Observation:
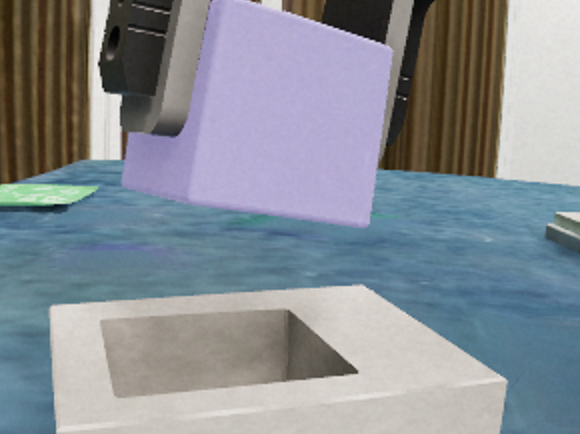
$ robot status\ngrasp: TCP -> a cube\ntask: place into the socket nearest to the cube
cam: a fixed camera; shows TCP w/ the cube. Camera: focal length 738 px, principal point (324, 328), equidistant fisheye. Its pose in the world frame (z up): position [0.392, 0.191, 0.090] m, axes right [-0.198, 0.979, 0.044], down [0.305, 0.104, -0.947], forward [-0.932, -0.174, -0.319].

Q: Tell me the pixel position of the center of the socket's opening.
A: (215, 344)

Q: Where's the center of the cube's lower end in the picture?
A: (237, 206)

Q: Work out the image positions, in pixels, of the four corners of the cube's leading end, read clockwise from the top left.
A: (116, 187), (272, 207), (370, 229), (189, 205)

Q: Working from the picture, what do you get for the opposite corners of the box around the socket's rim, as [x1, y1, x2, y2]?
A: [96, 306, 361, 398]

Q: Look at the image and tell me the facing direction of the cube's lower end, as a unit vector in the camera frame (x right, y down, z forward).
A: [-0.17, 0.97, 0.18]

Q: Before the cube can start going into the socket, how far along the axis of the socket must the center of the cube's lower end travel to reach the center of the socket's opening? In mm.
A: 25.7 mm

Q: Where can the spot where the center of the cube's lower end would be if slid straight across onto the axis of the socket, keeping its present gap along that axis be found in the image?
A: (215, 213)

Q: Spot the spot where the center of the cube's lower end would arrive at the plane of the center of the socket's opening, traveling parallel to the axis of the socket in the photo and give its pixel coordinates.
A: (236, 330)

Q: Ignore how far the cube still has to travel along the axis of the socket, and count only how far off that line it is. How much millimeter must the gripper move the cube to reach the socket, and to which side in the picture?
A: 4.2 mm to the left

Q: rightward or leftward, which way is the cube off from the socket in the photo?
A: rightward

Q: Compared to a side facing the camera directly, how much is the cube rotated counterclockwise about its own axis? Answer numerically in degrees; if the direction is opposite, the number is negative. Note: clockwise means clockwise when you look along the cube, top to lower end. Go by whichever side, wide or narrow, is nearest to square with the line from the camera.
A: 29

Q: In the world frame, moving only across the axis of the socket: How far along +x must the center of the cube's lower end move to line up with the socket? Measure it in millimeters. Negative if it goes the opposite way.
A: 9.0

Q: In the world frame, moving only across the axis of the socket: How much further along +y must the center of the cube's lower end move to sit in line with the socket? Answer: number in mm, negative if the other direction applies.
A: -1.4

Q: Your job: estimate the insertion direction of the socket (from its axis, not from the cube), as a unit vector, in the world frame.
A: [0.00, 0.00, -1.00]

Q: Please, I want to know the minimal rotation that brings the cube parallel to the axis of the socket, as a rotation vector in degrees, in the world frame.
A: [6, 9, 0]

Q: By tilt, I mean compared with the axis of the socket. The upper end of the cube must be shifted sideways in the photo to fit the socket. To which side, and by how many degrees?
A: Left, 8°

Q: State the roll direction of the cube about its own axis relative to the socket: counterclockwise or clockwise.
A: Counterclockwise

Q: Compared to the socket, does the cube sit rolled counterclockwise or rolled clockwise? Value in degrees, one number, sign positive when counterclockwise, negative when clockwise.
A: 14

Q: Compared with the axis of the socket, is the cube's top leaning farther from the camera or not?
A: Yes

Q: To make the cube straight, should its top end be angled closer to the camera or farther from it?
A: It should be angled closer to the camera.

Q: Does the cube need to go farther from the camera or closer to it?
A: Closer to the camera, by 8.1 mm.

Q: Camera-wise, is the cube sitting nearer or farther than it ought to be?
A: farther

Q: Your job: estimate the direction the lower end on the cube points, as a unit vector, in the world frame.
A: [0.16, -0.10, -0.98]

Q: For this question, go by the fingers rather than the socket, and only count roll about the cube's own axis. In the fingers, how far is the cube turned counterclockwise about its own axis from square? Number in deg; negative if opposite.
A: 1
